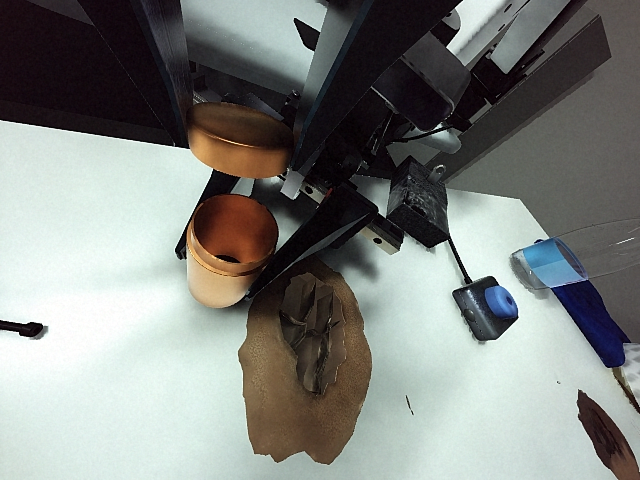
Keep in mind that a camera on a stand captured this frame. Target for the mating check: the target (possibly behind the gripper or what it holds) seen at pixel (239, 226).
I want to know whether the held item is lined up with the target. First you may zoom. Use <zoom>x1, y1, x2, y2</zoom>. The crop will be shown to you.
<zoom>80, 90, 370, 380</zoom>
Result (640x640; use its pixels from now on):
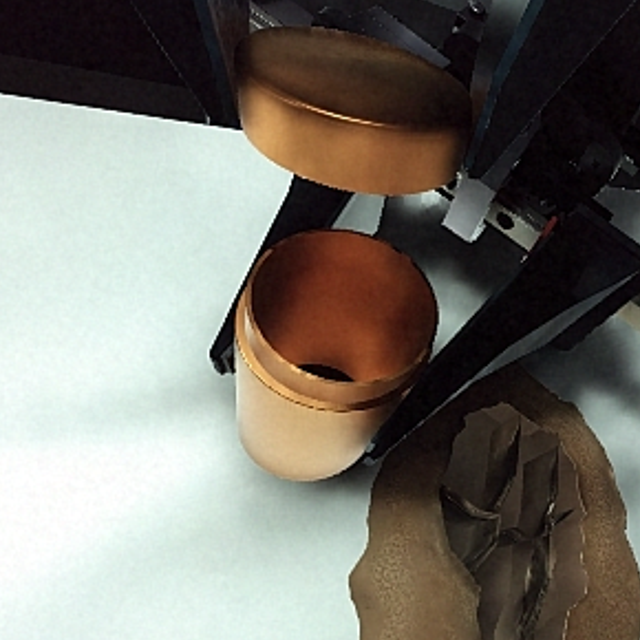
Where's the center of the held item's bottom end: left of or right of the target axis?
left
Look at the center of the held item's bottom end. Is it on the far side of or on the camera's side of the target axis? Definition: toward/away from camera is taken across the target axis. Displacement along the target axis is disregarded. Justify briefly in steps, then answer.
Lower end at (360, 137), target at (351, 301)
Gap along the axis ≈ 15.1 mm
Pushed straight on, it lands at (345, 199)
Its miss has a component of 95.3 px away from the camera
Scale that way ≈ 4.44 px/mm
Offset = 95.3 / 4.44 = 21.5 mm
Final answer: far side
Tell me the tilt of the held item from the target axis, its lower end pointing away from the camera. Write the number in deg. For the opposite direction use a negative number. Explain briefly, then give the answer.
If it were straight, the held item would be seen about 50° from end-on
It's seen about 64° from end-on
Its tail end leans 64 - 50 = 14° away from the camera, so its lower end points towards the camera
Final answer: -14
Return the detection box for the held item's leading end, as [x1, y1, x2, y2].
[241, 88, 461, 196]
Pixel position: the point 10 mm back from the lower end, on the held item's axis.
(365, 73)
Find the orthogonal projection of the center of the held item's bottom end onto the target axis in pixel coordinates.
(369, 248)
